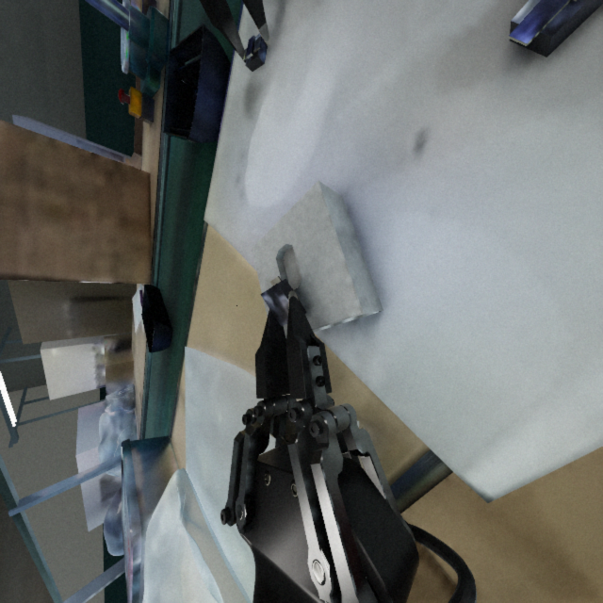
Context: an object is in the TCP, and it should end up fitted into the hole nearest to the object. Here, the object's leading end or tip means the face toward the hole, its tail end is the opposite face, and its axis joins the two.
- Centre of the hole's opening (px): x=287, y=267
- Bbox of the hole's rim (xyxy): [276, 244, 301, 291]
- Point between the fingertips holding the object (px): x=282, y=296
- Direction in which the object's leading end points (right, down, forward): [0.50, -0.42, 0.76]
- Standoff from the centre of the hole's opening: 6.4 mm
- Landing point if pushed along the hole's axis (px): x=296, y=298
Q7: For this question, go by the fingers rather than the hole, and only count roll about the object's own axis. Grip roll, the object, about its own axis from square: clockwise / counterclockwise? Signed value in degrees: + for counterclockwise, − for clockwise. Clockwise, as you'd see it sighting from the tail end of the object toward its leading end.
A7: 1
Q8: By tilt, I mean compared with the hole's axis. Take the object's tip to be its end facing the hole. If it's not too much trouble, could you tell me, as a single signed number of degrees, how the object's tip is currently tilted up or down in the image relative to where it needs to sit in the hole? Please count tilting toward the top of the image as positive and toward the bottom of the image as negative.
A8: +22°
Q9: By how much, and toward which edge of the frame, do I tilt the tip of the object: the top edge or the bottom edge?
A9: 22° toward the bottom edge
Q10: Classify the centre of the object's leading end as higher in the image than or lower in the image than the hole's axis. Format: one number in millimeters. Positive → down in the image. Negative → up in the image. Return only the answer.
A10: 21.7
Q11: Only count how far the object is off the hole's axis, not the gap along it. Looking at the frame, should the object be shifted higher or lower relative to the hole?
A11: Higher
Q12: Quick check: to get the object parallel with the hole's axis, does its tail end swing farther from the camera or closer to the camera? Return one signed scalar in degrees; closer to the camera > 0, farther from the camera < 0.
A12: -13
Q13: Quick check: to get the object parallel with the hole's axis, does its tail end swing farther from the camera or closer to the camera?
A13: Farther
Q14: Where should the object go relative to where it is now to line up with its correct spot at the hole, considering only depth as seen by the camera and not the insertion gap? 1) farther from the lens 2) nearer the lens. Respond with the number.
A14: 1
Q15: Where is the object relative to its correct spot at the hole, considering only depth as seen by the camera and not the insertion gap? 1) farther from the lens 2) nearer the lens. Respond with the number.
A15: 2
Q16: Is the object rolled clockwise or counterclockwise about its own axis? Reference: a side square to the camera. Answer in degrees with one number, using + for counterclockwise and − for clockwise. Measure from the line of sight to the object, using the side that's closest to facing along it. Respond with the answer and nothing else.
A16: -7
